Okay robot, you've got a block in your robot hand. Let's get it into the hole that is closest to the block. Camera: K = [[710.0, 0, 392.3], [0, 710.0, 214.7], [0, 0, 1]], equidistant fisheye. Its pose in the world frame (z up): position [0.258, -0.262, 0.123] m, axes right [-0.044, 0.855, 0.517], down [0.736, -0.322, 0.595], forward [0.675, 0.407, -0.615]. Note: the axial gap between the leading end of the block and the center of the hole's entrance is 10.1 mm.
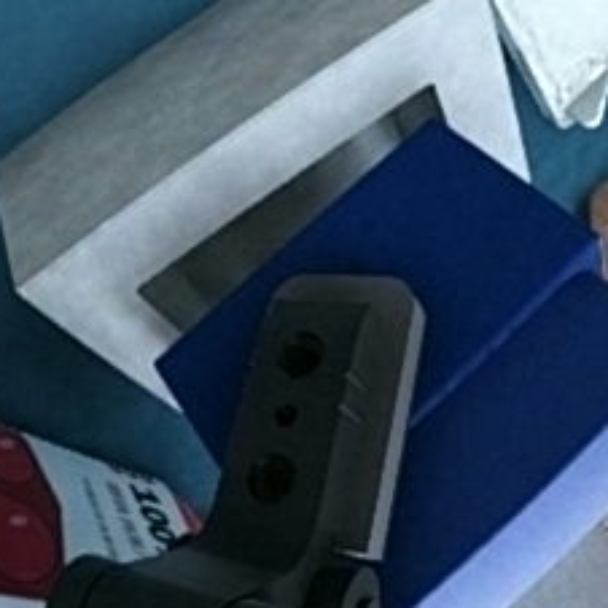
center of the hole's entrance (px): (345,276)
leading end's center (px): (358,318)
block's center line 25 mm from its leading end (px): (438,401)
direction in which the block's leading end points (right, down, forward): [-0.61, -0.53, 0.59]
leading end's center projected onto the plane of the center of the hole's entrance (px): (334,285)
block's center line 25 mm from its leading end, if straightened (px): (426,411)
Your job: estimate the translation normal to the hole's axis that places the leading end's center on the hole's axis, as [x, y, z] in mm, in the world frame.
[-1.4, 2.5, 0.0]
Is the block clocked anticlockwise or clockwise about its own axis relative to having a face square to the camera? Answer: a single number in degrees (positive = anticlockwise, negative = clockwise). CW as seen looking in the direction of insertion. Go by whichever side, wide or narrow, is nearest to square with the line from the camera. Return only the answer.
-3
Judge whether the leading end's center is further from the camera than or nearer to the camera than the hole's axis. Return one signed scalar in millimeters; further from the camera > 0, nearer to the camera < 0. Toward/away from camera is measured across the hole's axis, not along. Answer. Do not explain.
0.4
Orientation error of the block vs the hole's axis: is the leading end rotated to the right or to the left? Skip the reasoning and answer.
left
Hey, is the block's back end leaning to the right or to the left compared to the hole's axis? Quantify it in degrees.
right, 7°
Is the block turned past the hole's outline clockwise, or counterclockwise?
counterclockwise
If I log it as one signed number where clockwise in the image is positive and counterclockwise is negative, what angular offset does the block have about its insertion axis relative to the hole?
-2°
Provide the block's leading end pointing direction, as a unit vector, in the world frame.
[0.04, -0.11, -0.99]
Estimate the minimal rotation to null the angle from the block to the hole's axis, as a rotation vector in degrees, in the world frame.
[6, 2, 0]
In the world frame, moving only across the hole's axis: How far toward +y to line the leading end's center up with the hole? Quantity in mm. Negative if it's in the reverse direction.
2.5
